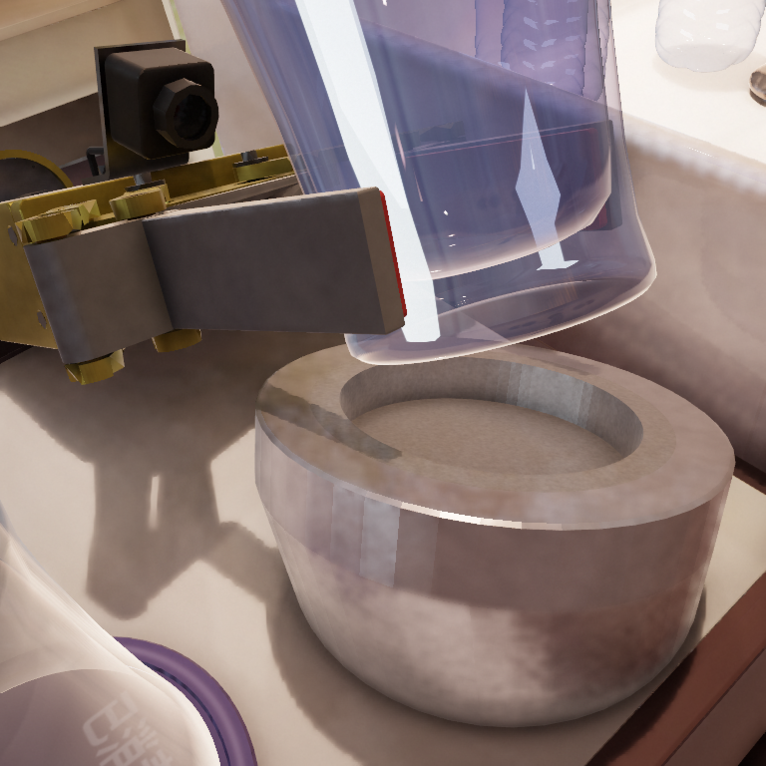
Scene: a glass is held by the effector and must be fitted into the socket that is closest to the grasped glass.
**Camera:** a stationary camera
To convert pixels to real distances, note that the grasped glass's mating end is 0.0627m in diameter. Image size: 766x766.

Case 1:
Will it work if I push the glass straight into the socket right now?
Not yet. Swing the glass's back end 21 degrees right and 4 degrees toward the camera, pivoting on its leading end. Shift the glass 0.9 mm away from the camera. Then guide it straight in.

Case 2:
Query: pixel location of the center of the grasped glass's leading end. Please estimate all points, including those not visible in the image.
[500, 318]

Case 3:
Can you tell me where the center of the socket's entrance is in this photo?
[488, 405]

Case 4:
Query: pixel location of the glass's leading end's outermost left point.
[357, 353]

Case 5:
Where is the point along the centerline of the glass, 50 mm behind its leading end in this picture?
[435, 67]

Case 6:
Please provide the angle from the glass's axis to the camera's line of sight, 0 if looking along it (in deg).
80 degrees

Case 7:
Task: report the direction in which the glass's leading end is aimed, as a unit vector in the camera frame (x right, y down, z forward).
[0.28, 0.94, 0.21]

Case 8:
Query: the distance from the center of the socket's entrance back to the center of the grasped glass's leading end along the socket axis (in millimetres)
19.6 mm

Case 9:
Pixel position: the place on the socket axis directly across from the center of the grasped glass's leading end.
[499, 316]

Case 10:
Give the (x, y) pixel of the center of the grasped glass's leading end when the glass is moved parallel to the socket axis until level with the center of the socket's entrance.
[488, 406]

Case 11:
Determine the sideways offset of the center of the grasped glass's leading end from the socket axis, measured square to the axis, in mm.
0.9 mm
